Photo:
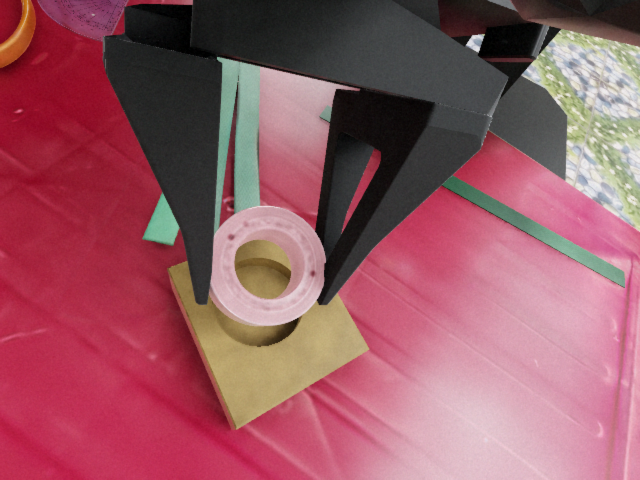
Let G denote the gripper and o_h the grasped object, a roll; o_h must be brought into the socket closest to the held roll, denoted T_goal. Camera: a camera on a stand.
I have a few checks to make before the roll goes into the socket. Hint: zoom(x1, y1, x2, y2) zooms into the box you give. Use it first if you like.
zoom(180, 180, 380, 380)
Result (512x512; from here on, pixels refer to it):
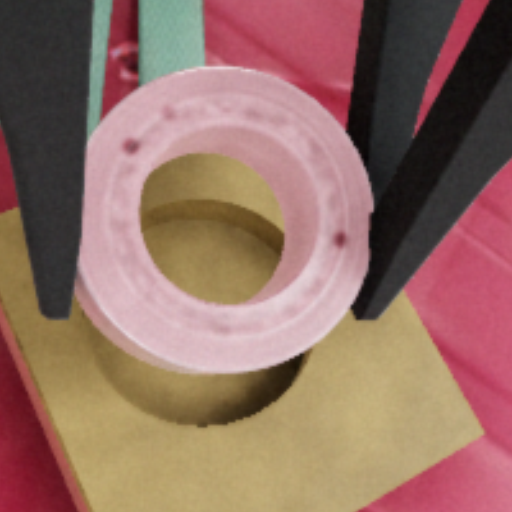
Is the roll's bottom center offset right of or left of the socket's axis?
left
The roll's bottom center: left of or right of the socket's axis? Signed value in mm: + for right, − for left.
-3.7
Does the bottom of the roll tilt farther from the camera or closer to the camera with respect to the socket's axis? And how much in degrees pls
farther, 11.3 degrees
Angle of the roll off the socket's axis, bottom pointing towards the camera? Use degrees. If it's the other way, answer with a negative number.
-11.3
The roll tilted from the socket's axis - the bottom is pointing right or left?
left
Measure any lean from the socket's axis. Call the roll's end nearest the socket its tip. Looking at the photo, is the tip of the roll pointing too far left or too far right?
It's pointing too far left.
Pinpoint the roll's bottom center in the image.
(206, 231)
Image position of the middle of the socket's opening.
(204, 306)
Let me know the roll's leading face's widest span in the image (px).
278 px
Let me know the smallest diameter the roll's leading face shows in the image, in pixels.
272 px
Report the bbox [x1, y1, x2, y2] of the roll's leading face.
[60, 98, 336, 374]
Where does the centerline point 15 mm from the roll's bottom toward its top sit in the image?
(228, 215)
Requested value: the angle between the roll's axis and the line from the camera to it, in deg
14.4 degrees
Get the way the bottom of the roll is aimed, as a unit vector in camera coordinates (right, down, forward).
[-0.35, 0.23, 0.91]
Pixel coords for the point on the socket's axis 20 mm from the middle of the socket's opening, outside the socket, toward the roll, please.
(219, 267)
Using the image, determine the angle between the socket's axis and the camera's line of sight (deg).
19.0 degrees
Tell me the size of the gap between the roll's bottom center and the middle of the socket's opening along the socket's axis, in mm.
33.5 mm
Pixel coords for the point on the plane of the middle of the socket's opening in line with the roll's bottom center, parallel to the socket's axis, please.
(183, 302)
